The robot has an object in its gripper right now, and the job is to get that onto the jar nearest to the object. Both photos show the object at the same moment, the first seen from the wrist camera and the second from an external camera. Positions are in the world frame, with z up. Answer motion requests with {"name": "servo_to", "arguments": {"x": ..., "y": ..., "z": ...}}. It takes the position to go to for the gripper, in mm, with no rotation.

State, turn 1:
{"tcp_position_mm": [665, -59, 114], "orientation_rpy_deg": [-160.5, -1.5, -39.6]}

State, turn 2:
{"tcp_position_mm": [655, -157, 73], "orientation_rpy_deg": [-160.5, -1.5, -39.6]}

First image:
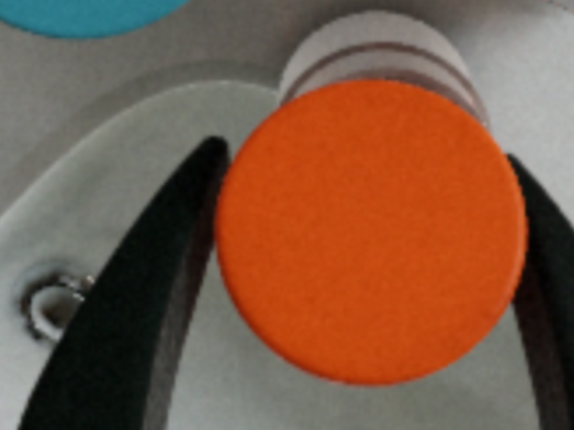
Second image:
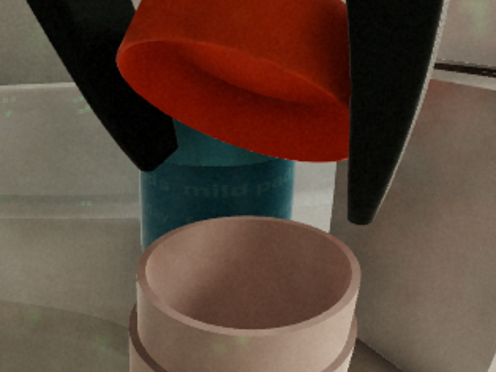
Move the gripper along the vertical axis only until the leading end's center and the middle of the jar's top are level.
{"name": "servo_to", "arguments": {"x": 655, "y": -157, "z": 38}}
